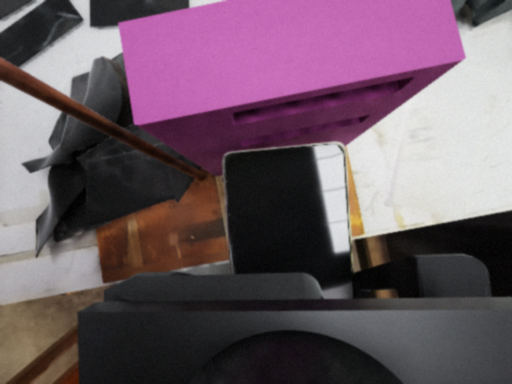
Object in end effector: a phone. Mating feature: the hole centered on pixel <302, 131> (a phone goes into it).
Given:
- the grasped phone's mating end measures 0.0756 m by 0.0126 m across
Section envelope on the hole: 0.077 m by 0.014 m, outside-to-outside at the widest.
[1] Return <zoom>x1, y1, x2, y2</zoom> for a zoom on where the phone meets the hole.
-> <zoom>150, 50, 420, 320</zoom>
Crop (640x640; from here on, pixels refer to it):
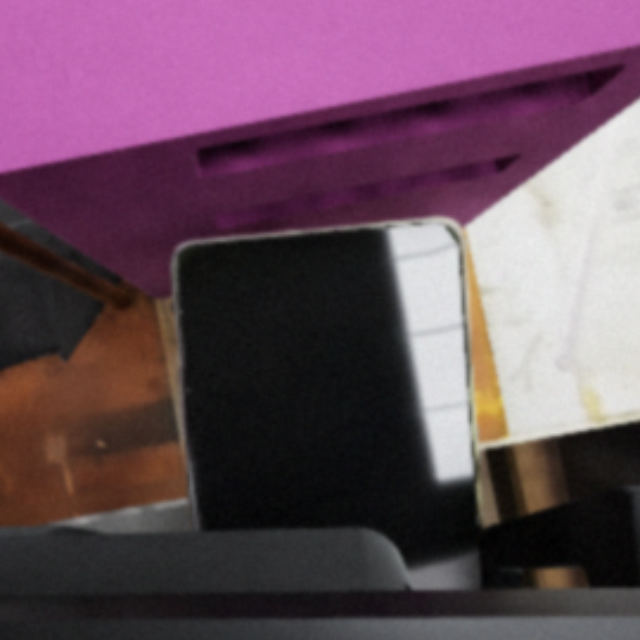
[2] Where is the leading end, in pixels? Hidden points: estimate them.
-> (309, 230)
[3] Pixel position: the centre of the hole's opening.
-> (362, 193)
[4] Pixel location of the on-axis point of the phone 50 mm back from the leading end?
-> (323, 418)
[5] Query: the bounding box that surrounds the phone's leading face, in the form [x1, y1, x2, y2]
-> [173, 211, 453, 245]
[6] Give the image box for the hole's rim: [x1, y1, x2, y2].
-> [211, 152, 524, 229]
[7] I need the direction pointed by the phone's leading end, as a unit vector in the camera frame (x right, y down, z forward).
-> [-0.08, -1.00, -0.03]
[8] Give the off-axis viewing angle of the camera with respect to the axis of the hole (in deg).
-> 74 degrees
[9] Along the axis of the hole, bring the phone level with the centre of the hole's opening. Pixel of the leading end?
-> (305, 209)
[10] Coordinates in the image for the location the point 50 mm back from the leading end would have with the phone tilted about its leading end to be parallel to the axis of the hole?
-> (347, 418)
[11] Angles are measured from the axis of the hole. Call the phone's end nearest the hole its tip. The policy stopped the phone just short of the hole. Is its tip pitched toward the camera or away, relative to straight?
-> Its tip is pitched toward the camera.
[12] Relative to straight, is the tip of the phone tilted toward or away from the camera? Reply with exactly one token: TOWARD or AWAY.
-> TOWARD
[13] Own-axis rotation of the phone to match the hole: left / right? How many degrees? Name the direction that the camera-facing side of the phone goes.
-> Right, 7 degrees
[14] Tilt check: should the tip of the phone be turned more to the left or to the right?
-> left
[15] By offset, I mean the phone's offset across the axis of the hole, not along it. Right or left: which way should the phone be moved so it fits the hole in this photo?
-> right
